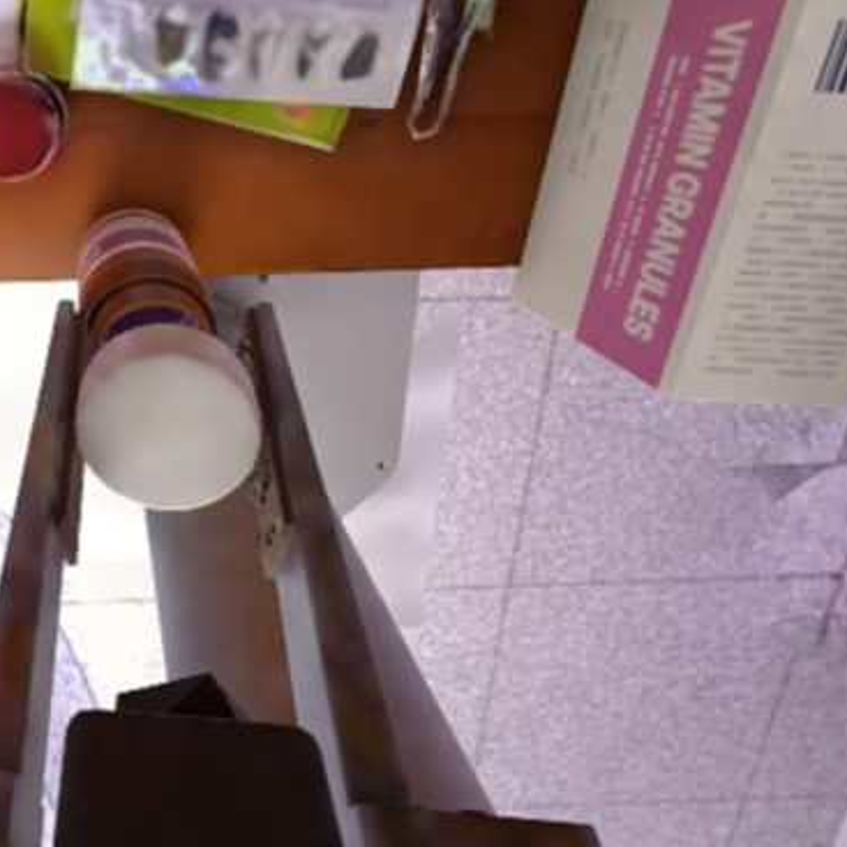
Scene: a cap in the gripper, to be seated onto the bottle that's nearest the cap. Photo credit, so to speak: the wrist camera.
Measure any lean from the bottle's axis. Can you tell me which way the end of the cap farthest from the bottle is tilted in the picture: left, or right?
Left
